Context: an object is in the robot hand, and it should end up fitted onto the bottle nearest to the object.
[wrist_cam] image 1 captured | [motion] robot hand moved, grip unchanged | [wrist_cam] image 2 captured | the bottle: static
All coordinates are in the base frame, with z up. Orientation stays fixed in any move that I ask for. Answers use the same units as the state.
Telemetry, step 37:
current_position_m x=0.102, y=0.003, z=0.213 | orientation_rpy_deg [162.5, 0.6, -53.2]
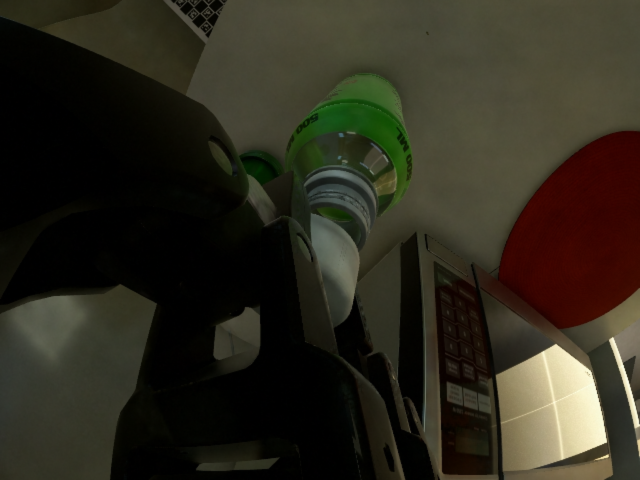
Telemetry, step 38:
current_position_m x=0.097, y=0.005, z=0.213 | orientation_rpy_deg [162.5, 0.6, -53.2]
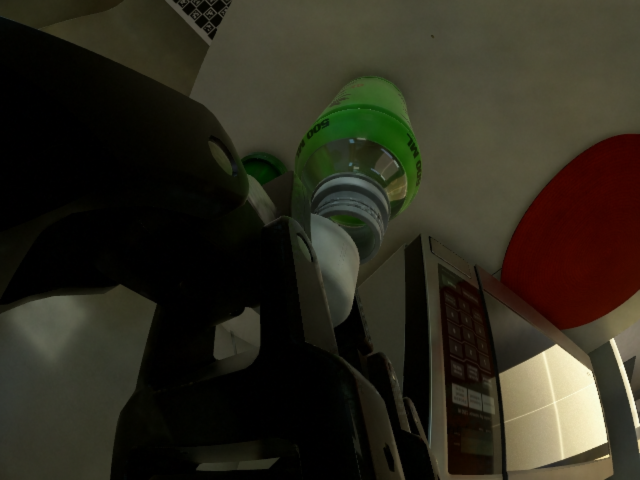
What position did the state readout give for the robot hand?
x=0.097, y=0.005, z=0.213

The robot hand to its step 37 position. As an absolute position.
x=0.102, y=0.003, z=0.213

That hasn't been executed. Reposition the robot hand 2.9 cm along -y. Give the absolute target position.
x=0.097, y=-0.024, z=0.213
